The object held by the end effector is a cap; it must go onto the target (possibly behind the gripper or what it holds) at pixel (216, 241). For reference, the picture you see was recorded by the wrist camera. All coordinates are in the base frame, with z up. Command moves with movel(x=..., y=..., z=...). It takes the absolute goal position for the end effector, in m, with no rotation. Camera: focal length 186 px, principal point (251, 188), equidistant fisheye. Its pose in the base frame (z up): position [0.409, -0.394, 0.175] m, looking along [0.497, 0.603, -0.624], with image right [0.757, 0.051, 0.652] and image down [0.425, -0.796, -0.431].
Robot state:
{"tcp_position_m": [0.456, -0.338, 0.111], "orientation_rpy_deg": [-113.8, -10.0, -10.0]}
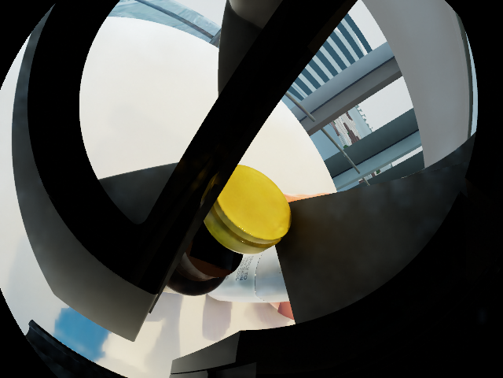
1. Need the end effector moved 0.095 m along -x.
movel(x=0.361, y=-0.338, z=0.111)
